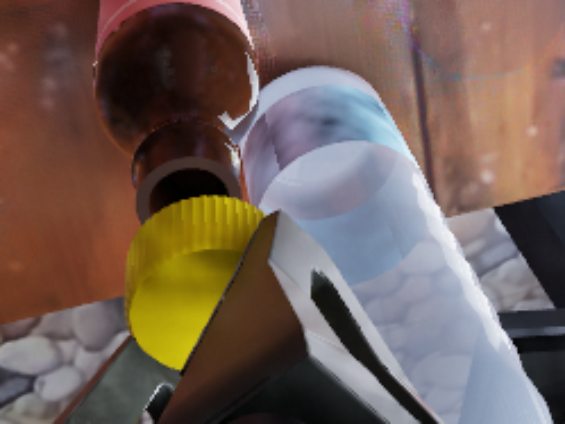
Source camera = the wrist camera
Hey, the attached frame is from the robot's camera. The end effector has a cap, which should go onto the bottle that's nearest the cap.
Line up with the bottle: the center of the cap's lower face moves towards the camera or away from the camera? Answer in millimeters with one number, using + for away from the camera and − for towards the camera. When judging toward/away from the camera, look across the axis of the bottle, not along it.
+10.1
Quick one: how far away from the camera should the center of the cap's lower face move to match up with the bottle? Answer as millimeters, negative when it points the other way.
+10.1
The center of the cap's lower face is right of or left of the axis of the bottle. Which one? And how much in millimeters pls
2.4 mm right
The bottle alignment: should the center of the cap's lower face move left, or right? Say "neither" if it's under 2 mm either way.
left
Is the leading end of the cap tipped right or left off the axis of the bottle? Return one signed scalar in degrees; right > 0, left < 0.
+1.6
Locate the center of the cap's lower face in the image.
(207, 261)
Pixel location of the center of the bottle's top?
(189, 202)
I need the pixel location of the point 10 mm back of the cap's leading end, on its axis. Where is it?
(209, 297)
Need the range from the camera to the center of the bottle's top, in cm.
20.3 cm
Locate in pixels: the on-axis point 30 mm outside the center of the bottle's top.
(197, 290)
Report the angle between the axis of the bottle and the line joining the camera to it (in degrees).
36.4
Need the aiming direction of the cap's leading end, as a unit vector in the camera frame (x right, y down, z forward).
[-0.13, -0.40, 0.91]
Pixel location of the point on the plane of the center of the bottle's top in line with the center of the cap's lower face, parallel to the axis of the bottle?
(195, 164)
